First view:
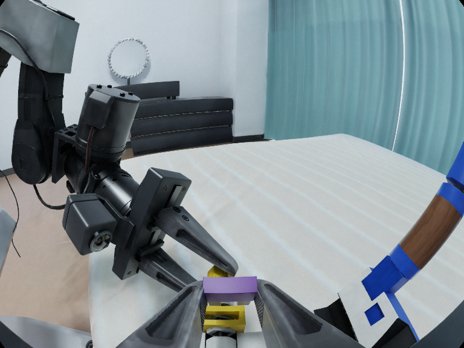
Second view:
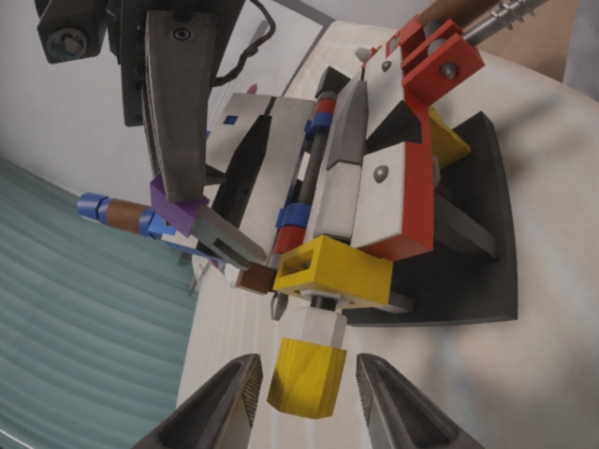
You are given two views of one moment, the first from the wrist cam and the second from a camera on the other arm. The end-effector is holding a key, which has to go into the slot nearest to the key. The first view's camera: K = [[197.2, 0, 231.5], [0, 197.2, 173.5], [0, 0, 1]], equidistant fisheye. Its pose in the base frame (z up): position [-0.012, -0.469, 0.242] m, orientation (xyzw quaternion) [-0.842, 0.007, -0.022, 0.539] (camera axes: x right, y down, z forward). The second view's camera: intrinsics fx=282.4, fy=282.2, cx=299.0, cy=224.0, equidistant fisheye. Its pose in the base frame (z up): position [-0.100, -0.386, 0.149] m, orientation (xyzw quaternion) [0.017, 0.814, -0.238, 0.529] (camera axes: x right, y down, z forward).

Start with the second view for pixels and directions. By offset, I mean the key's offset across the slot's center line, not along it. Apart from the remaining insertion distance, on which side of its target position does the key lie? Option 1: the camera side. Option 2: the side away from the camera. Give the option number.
2
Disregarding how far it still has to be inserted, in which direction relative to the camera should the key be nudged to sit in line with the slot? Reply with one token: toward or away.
toward
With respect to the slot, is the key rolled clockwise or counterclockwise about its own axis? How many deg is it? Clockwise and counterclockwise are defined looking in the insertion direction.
0°
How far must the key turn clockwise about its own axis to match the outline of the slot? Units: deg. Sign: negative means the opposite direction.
0
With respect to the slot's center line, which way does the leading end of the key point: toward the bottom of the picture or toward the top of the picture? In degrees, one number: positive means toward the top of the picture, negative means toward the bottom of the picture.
-16
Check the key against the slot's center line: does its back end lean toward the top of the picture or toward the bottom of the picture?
up
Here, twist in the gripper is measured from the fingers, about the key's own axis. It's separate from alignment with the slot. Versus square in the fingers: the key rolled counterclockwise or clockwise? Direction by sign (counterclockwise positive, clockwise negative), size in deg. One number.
0
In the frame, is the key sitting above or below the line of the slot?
Below
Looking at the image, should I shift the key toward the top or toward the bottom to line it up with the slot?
Shift it toward the top of the image.
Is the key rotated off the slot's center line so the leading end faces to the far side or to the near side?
near side
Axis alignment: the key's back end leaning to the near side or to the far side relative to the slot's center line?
far side
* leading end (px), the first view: (228, 303)
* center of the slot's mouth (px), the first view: (220, 315)
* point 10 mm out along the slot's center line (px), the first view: (220, 309)
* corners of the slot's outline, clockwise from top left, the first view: (202, 311), (239, 311), (239, 319), (201, 319)
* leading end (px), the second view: (255, 264)
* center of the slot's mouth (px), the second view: (294, 264)
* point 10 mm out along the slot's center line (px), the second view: (268, 254)
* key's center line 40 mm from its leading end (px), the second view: (163, 193)
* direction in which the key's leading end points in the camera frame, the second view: [0.77, 0.60, 0.21]
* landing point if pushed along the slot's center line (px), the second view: (286, 275)
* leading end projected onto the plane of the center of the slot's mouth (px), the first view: (228, 311)
